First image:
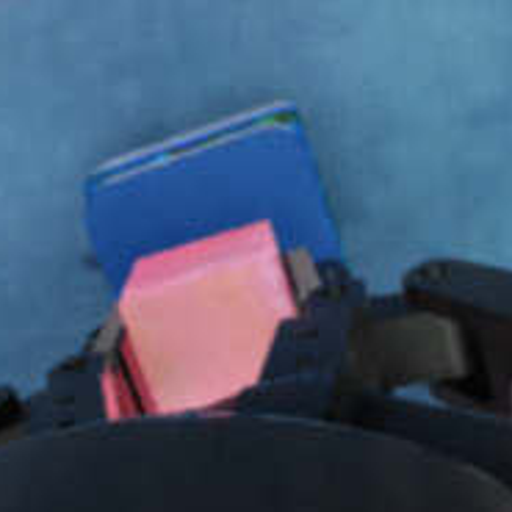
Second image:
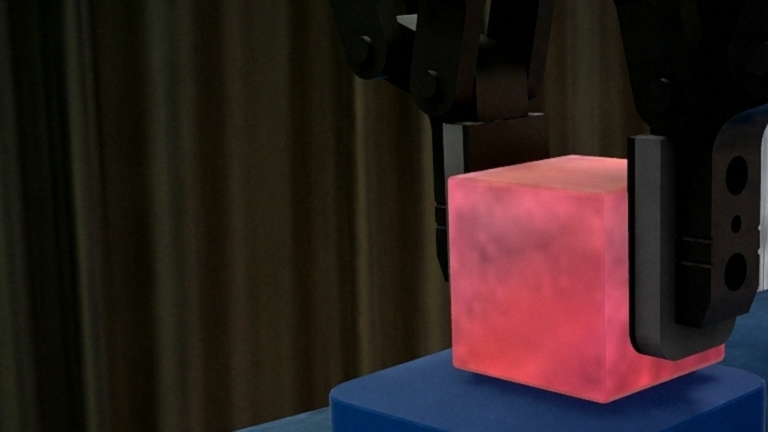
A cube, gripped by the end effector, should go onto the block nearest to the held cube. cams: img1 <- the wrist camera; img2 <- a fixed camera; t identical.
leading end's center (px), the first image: (222,302)
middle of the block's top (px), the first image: (223,267)
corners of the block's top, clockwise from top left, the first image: (72,196), (297,117), (368,332), (156,401)
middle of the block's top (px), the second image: (546,385)
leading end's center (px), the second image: (588,364)
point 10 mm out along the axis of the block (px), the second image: (545,331)
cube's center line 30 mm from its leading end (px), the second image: (586,201)
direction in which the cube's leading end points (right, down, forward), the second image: [0.04, 0.98, 0.17]
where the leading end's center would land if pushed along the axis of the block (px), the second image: (588,377)
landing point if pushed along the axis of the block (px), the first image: (222,299)
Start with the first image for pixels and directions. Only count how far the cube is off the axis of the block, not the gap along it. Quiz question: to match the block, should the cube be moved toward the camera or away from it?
Toward it
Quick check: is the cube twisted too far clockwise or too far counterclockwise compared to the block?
clockwise
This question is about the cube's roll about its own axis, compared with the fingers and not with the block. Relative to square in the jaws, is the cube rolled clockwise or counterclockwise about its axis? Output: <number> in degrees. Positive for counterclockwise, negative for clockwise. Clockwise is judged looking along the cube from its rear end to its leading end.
0
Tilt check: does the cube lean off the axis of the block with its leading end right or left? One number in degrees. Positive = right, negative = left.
-1
